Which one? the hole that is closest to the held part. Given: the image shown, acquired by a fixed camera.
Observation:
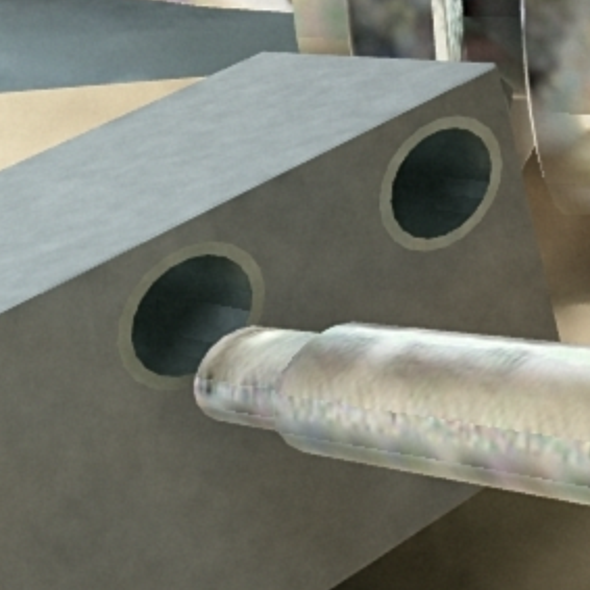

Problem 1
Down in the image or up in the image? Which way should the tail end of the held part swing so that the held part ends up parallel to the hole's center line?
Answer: Down
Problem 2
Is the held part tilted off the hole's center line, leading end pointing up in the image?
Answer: No
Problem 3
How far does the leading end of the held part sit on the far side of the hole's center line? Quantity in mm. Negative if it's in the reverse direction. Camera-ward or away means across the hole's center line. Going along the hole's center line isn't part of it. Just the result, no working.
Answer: -4.6
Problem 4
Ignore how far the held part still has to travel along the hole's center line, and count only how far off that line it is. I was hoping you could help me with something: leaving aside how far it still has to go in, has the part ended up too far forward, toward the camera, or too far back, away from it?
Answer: forward
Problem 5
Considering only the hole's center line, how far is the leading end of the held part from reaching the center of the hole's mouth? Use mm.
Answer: 16.6 mm
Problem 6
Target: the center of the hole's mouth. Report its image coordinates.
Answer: [193, 315]
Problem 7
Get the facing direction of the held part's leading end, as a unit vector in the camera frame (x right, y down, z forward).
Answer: [-0.65, -0.06, 0.76]
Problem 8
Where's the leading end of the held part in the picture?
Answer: [240, 373]
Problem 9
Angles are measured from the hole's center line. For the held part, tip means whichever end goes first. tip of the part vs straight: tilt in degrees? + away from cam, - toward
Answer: +2°
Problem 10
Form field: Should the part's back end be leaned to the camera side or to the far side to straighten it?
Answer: The back end should be leaned 2° to the far side.
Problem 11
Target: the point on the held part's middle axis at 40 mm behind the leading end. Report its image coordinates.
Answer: [502, 408]
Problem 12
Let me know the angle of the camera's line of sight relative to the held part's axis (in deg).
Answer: 37°
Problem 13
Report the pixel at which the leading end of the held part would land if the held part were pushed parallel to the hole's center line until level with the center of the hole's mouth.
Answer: [150, 351]
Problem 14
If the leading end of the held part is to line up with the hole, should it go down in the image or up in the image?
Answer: Up
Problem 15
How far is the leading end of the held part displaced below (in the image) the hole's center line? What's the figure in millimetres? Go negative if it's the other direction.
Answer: 5.0
